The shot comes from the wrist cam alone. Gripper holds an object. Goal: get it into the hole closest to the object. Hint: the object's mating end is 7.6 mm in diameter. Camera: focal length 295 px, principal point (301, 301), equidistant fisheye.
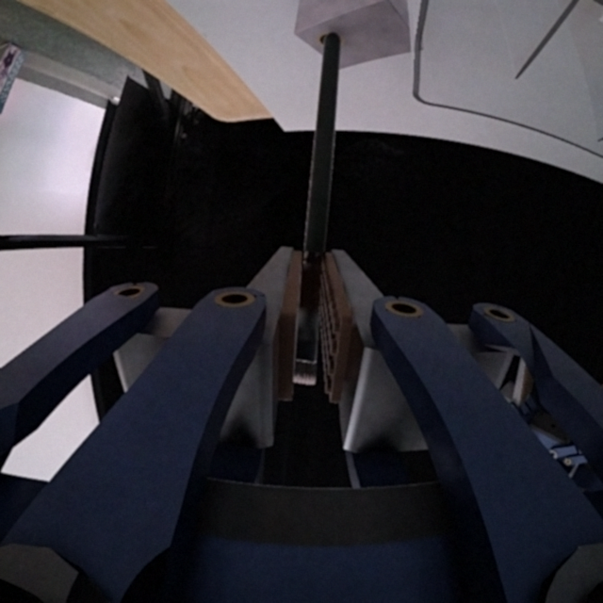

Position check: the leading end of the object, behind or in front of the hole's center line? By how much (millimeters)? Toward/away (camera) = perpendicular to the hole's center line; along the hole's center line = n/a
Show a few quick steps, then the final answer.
Leading end at (333, 33), hole at (330, 40)
Gap along the axis ≈ 1.5 mm
Pushed straight in, it lands at (333, 30)
Its miss has a component of 9.7 px toward the viewer
Scale that way ≈ 1.3 px/mm
Offset = 9.7 / 1.3 = 7.5 mm
=> in front, 7.5 mm
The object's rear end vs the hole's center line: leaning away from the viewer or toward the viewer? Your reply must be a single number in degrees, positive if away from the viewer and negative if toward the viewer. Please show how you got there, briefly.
If it were straight, the object would be seen about 47° from end-on
It's seen about 44° from end-on
Its rear end leans 47 - 44 = 3° toward the viewer, so its leading end points away from the viewer
=> -3
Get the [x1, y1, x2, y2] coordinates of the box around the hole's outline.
[319, 33, 342, 46]
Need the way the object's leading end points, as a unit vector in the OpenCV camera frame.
[0.09, -0.99, -0.12]
